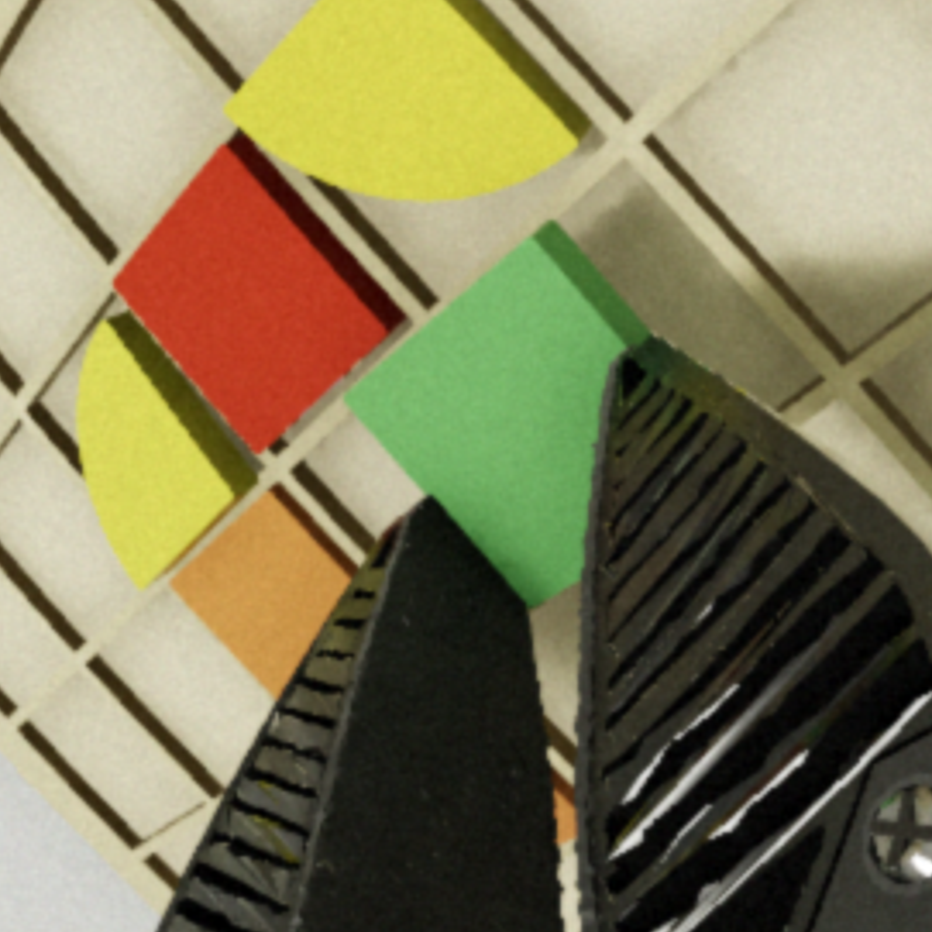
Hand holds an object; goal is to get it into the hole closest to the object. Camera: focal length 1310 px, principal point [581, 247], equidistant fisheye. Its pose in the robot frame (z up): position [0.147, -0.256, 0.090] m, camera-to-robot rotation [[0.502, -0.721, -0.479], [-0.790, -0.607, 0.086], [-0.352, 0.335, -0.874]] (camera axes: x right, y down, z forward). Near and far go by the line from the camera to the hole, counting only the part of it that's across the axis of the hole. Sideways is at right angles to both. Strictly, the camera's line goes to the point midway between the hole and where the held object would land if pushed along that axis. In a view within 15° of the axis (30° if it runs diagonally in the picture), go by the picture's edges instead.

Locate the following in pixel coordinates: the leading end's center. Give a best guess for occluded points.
[549, 413]
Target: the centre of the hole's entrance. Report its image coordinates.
[624, 353]
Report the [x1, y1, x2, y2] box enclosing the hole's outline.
[439, 154, 828, 527]
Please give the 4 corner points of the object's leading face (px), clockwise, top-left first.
[365, 376], [552, 216], [753, 451], [547, 583]
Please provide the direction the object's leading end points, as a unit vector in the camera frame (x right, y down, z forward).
[0.34, -0.33, 0.88]
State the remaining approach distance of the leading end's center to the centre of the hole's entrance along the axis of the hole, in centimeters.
1.23 cm
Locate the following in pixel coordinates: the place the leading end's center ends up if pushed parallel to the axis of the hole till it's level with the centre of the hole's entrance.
[596, 357]
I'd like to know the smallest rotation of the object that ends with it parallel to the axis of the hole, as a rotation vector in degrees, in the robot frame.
[0, -1, 0]
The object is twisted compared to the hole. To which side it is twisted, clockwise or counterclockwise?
Clockwise
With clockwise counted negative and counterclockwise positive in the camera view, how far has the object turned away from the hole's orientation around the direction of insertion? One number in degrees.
-2°
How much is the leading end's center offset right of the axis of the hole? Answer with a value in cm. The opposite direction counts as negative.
-0.18
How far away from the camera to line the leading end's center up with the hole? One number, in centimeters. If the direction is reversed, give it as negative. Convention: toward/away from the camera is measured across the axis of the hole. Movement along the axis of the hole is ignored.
-0.24
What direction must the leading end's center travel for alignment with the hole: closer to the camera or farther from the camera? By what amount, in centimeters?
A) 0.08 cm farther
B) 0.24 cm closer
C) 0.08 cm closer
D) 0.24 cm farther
B
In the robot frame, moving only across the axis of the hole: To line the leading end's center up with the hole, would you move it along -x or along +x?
+x
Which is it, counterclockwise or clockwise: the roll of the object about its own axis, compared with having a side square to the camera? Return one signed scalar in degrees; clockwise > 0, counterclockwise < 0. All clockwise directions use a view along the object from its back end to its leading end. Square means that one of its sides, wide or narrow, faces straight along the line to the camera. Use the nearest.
11
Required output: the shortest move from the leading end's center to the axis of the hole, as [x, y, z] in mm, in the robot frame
[2.3, -1.9, 0.0]
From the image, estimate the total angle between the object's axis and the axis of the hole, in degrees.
1°
